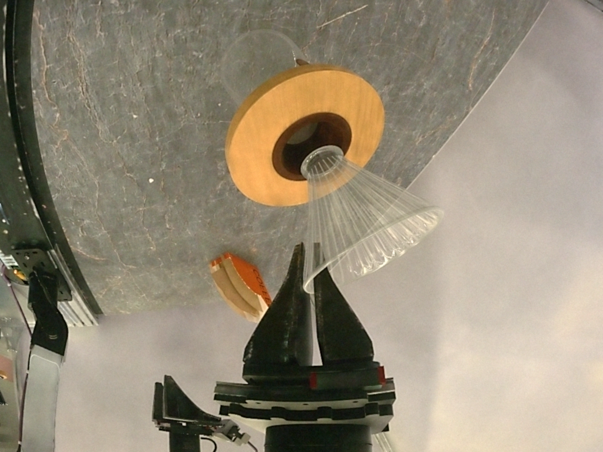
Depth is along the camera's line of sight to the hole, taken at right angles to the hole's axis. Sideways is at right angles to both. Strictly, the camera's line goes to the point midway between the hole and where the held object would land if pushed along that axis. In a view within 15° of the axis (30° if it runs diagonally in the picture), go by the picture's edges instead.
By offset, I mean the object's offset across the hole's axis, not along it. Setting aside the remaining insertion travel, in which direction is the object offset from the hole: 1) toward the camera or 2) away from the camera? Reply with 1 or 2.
2

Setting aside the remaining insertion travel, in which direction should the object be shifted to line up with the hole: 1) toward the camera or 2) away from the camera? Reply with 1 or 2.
1

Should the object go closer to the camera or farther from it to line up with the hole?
Closer

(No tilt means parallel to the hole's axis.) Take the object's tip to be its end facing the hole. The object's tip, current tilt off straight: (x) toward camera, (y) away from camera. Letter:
x

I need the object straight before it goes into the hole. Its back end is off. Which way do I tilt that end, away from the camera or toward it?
Toward the camera.
